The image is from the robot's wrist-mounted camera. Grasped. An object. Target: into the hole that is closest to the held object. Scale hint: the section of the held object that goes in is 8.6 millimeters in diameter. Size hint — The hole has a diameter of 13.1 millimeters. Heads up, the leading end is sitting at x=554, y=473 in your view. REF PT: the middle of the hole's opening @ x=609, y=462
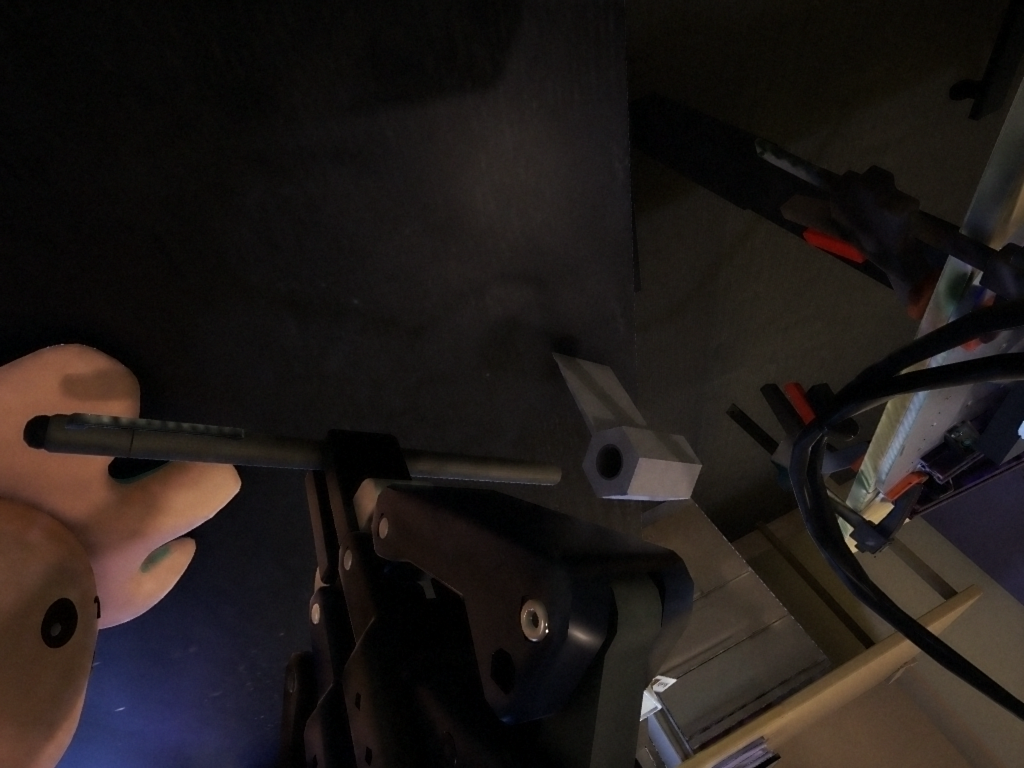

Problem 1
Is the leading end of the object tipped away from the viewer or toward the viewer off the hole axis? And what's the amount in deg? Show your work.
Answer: If it were straight, the object would be seen about 48° from end-on
It's seen about 48° from end-on
Its rear end leans 48 - 48 = 0°
So: 0 degrees
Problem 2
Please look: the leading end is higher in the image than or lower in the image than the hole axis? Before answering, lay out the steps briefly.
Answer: Leading end at x=554, y=473, hole at x=609, y=462
Gap along the axis ≈ 31.2 mm
Pushed straight in, it lands at x=610, y=478
Its miss has a component of 16.1 px toward the bottom of the picture
Scale that way ≈ 2.42 px/mm
Offset = 16.1 / 2.42 = 6.7 mm
So: lower
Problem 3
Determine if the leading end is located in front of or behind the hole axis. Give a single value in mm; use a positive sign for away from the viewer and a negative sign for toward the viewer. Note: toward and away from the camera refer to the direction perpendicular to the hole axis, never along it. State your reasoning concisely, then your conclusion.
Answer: Leading end at x=554, y=473, hole at x=609, y=462
Gap along the axis ≈ 31.2 mm
Pushed straight in, it lands at x=610, y=478
Its miss has a component of 2.2 px toward the viewer
Scale that way ≈ 1.81 px/mm
Offset = 2.2 / 1.81 = 1.2 mm
So: -1.2
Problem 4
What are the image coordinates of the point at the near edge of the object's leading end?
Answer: x=562, y=474
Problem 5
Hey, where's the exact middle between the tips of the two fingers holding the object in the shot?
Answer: x=353, y=454
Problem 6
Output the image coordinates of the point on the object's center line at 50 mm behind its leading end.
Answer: x=441, y=464
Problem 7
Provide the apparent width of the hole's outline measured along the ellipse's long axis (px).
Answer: 31 px
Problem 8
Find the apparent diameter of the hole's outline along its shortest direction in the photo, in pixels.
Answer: 23 px
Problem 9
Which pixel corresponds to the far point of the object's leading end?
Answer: x=547, y=472
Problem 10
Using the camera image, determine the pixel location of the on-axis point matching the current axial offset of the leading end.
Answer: x=554, y=456
